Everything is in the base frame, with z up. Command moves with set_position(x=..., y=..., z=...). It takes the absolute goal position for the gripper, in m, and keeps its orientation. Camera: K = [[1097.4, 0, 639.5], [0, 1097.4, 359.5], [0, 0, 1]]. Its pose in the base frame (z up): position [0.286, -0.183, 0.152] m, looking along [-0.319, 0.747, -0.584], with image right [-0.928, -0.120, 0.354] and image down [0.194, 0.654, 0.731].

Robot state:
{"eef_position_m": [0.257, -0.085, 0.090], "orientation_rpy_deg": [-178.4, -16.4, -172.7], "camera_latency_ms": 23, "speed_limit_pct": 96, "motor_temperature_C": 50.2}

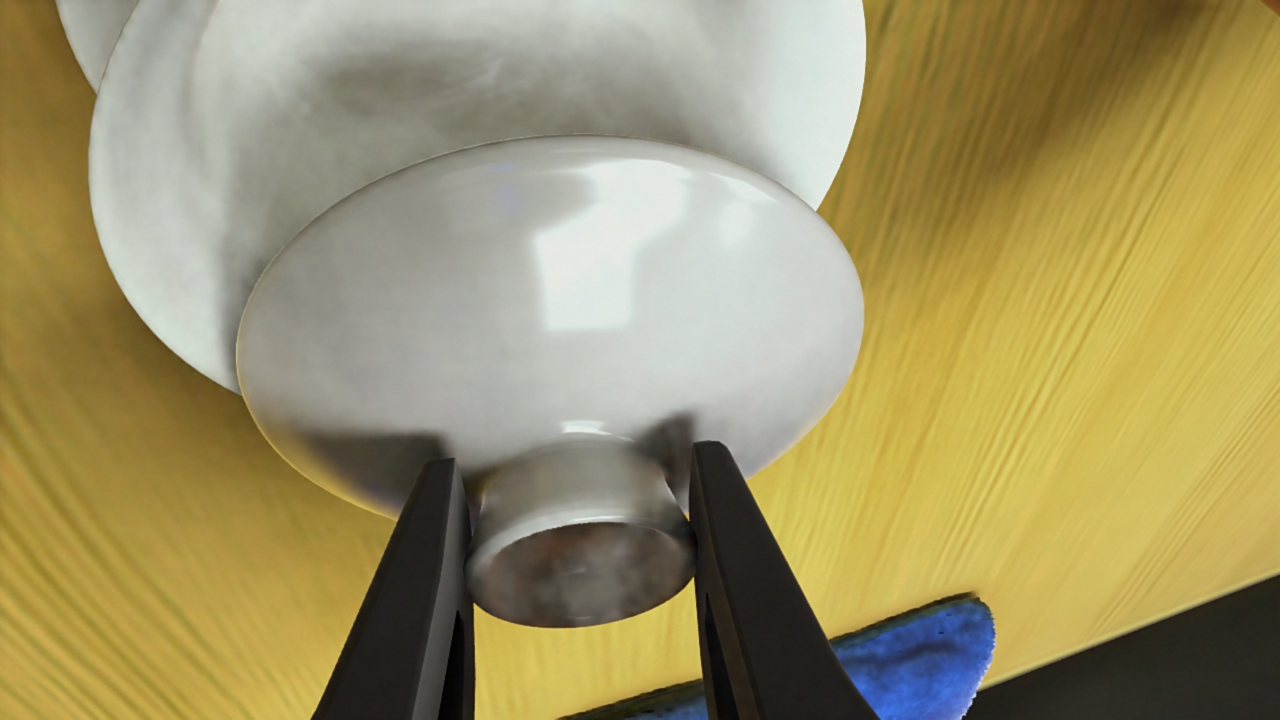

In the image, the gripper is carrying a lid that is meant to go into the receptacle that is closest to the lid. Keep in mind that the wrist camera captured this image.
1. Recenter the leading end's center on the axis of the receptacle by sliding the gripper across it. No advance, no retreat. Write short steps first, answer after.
Now at [0.257, -0.085, 0.090]
Move by [0.003, -0.020, 0.000]
x: 0.257 + 0.003 = 0.260
y: -0.085 - 0.020 = -0.105
z: 0.090 + 0.000 = 0.090
So: set_position(x=0.260, y=-0.105, z=0.090)
